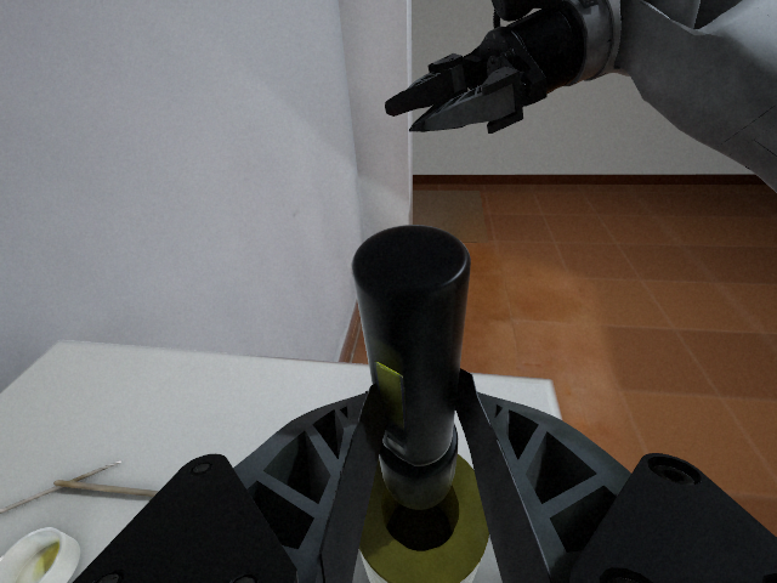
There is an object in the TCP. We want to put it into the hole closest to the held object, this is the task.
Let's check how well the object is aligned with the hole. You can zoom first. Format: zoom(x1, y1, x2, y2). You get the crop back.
zoom(300, 233, 650, 583)
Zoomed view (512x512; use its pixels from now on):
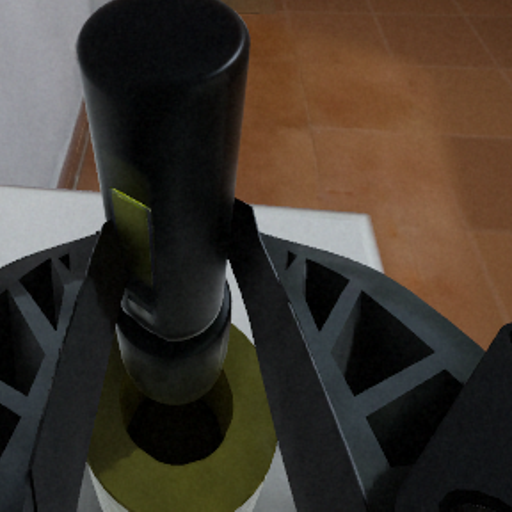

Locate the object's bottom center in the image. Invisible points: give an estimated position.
(172,349)

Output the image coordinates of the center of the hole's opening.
(175,397)

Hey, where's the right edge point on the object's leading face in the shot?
(223,352)

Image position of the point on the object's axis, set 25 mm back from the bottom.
(171,312)

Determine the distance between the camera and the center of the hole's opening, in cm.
17.9 cm

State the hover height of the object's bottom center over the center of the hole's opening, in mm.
5.9

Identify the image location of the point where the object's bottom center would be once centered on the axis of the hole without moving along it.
(175,389)

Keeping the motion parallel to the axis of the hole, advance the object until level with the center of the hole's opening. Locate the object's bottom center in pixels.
(172,357)

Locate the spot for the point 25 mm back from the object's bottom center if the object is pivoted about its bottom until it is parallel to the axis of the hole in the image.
(173,308)

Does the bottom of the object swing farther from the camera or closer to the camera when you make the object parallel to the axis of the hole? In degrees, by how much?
3° closer

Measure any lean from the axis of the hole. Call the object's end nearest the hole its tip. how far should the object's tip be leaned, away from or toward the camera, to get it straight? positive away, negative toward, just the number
-3°

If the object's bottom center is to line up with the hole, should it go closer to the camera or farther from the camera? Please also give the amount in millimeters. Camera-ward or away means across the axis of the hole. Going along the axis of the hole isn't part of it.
11.2 mm closer

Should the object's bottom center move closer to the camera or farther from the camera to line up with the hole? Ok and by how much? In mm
11.2 mm closer

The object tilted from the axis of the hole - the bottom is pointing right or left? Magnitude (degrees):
1° right
